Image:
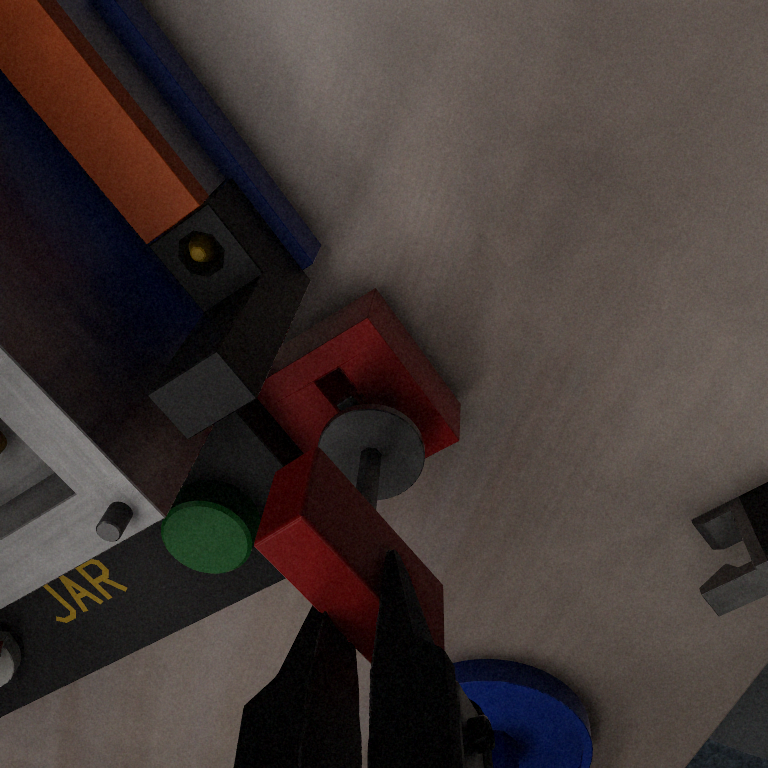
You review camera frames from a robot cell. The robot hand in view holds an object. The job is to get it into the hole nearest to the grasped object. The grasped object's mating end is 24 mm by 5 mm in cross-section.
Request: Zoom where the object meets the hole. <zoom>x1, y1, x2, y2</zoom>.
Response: <zoom>150, 280, 560, 690</zoom>
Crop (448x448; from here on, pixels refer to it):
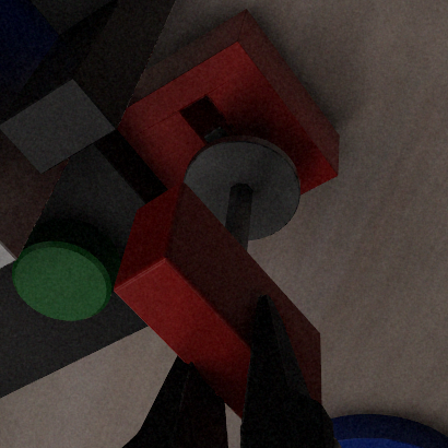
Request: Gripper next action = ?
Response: Tilt the object's tail end 2 degrees left and 3 degrees to the far side, pivoting on its leading end. Turn it 2 degrees clockwise, as seen from its tail end. Shift the object 4.8 mm left. Then push it straight in.
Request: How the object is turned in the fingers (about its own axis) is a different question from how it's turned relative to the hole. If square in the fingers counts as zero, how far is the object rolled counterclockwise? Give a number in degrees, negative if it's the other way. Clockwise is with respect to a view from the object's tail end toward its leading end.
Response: +13
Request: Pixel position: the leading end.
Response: x=245, y=158
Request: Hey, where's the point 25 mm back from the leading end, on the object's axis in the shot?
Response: x=238, y=218
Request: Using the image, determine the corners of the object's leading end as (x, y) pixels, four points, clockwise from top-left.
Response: x=206, y=127, x=222, y=117, x=282, y=188, x=267, y=198
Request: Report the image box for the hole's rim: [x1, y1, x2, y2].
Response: [180, 95, 272, 192]
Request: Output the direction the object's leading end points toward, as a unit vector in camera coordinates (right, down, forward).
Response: [0.05, -0.46, 0.89]
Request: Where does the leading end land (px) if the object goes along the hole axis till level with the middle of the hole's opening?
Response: x=247, y=150
